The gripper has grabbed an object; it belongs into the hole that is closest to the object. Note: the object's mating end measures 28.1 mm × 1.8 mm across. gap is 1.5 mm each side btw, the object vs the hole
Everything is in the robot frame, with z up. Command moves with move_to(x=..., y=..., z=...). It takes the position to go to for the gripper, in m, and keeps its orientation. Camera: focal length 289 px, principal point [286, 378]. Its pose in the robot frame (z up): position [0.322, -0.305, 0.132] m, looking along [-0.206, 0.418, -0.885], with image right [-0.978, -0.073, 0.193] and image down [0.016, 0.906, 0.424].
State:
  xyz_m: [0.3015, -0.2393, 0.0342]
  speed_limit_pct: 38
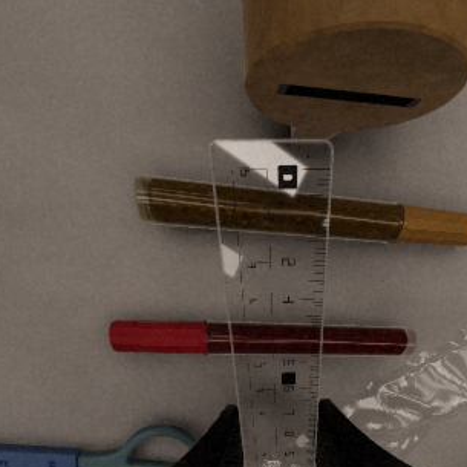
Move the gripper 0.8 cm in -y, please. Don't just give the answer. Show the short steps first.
Now at [0.3015, -0.2393, 0.0342]
Move by [0.0000, -0.0080, 0.0000]
x: 0.3015 + 0.0000 = 0.3015
y: -0.2393 - 0.0080 = -0.2473
z: 0.0342 + 0.0000 = 0.0342
So: move_to(x=0.3015, y=-0.2473, z=0.0342)
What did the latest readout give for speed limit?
38%
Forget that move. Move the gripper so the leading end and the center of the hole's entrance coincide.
move_to(x=0.2822, y=-0.2513, z=0.0281)
